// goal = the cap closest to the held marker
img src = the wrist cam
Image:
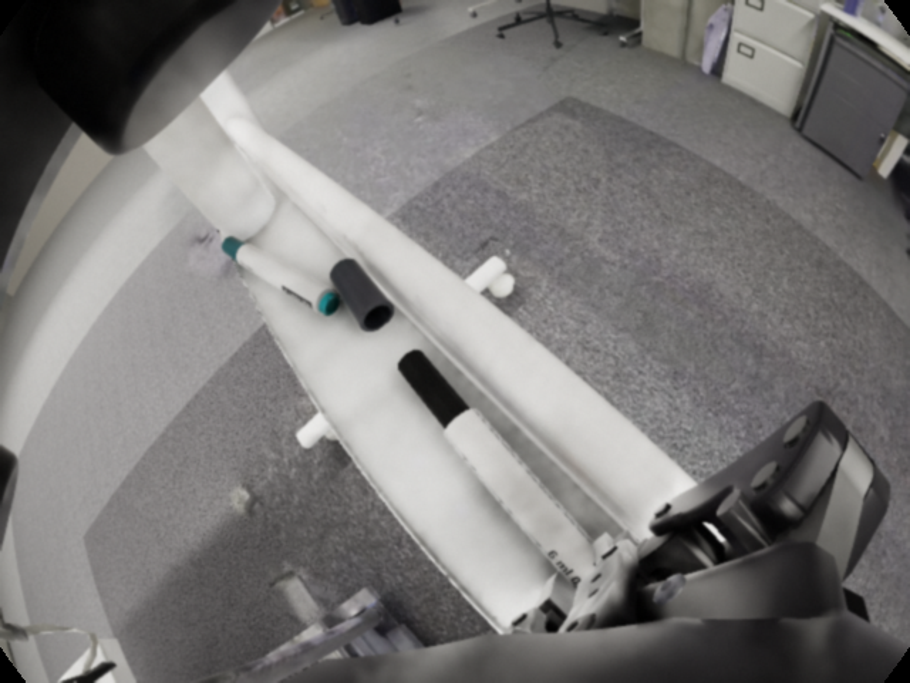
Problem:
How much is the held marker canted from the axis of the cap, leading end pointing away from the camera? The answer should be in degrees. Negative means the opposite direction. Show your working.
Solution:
If it were straight, the held marker would be seen about 61° from end-on
It's seen about 60° from end-on
Its rear end leans 61 - 60 = 1° closer to the camera, so its leading end points farther from the camera
So: 1
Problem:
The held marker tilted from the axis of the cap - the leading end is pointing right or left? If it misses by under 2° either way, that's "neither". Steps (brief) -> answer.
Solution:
Leading end at [409, 360]
50 mm back along its center line: [477, 442]
If it were straight, that would be at [475, 444]
The difference has a component of 3.1 px right
At about 2.44 px/mm, that's 3.1 / 2.44 = 1.3 mm
Its rear end leans asin(1.3 / 50) = 1° that way, so its leading end points left
So: neither
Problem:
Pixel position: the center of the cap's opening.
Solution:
[377, 316]
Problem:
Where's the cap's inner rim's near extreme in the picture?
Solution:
[371, 308]
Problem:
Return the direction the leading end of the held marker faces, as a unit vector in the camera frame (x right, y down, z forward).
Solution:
[-0.60, -0.65, 0.46]
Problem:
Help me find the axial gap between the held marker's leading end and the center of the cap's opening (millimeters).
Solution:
30.2 mm
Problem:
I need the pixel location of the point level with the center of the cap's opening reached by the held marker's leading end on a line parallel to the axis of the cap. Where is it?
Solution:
[378, 318]
